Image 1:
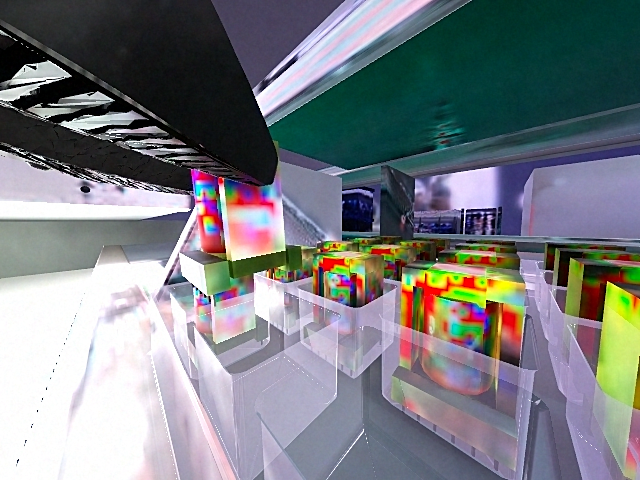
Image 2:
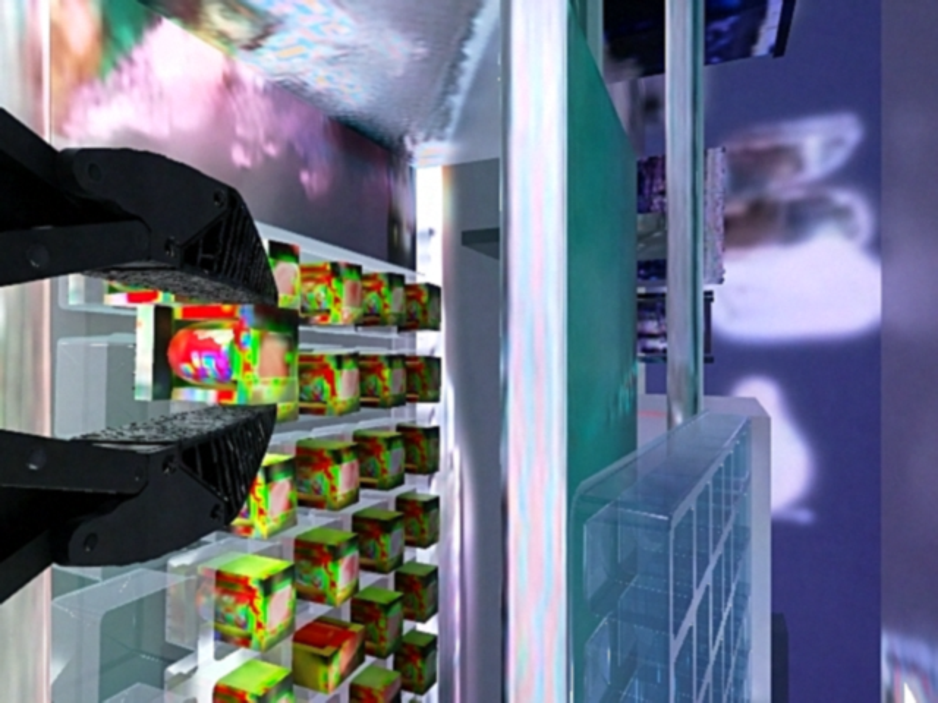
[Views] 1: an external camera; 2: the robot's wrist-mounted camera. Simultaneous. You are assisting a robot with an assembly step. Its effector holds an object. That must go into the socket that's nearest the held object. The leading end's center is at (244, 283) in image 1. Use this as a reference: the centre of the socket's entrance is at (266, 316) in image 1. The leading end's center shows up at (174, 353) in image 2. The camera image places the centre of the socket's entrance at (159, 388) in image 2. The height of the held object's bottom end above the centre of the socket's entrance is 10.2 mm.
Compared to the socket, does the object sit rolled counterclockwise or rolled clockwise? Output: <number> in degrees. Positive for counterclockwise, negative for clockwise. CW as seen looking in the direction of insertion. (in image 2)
0

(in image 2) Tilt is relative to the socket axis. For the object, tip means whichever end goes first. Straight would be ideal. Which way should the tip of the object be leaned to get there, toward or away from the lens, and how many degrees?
Toward the lens, 3°

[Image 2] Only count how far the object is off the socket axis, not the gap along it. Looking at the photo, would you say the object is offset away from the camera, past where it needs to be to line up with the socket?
No

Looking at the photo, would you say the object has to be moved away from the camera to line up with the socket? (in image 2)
Yes

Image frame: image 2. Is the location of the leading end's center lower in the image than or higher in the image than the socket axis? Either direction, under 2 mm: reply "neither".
Higher

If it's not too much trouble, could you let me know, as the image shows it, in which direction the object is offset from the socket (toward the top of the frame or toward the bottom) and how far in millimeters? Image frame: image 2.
Toward the top of the frame, 13.4 mm

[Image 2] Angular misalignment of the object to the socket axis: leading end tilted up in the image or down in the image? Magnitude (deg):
1° up

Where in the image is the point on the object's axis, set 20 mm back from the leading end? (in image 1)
(239, 234)

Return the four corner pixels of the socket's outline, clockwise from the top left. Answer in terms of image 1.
(188, 317), (281, 290), (344, 316), (232, 378)

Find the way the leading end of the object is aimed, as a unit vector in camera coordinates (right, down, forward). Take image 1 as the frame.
[0.04, 0.99, 0.13]

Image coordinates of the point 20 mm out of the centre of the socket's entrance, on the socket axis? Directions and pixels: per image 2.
(196, 389)

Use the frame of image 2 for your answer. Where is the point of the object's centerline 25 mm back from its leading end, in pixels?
(220, 353)

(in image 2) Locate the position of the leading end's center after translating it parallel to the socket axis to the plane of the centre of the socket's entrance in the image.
(155, 353)

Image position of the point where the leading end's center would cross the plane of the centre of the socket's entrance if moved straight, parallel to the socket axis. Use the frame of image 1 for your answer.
(245, 307)
